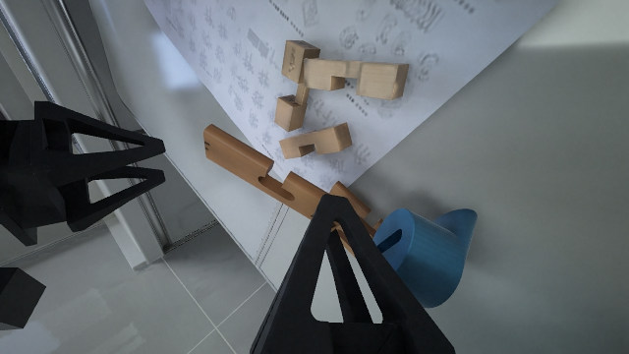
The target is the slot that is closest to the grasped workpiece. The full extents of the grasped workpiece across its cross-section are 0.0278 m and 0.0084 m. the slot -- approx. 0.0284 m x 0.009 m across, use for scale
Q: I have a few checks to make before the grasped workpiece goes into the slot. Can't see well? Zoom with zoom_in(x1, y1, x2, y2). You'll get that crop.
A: zoom_in(170, 20, 490, 340)
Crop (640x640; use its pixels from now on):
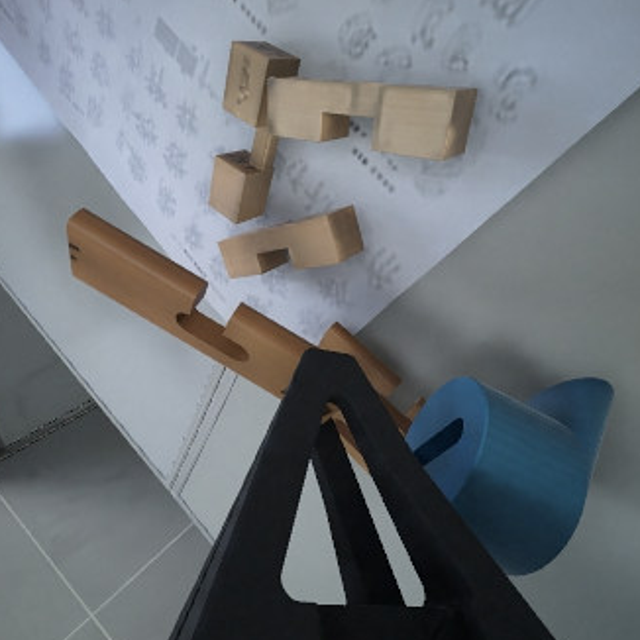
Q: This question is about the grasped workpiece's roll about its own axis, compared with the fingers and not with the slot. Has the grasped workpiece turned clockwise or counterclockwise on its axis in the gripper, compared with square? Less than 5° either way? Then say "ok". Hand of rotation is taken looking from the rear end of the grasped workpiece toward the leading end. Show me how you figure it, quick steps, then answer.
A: Across its leading end, its midline runs from (336, 411) to (345, 389)
Square in the fingers, that would run from (337, 411) to (345, 389)
So it's rolled about 2° clockwise
So: ok
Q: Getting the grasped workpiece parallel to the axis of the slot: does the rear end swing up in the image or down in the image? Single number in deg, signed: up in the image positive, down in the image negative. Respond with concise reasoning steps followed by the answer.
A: Leading end at (341, 400)
50 mm back along its center line: (199, 316)
If it were straight, that would be at (193, 325)
The difference has a component of 10.7 px up in the image
At about 3.35 px/mm, that's 10.7 / 3.35 = 3.2 mm
Its rear end leans asin(3.2 / 50) = 4° that way, so its leading end points down in the image
So: -4
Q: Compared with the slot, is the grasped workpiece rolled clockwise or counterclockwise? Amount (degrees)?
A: Clockwise, 8°
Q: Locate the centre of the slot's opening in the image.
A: (434, 446)
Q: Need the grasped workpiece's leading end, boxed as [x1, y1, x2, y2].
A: [321, 374, 363, 424]
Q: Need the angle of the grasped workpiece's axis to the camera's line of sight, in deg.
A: 78°
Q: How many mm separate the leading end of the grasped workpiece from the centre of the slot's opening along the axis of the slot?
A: 31.9 mm
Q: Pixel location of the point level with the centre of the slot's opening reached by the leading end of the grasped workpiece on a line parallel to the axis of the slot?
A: (434, 447)
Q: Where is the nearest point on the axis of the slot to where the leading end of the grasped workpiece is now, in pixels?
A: (341, 399)
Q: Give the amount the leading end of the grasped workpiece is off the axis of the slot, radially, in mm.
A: 0.3 mm
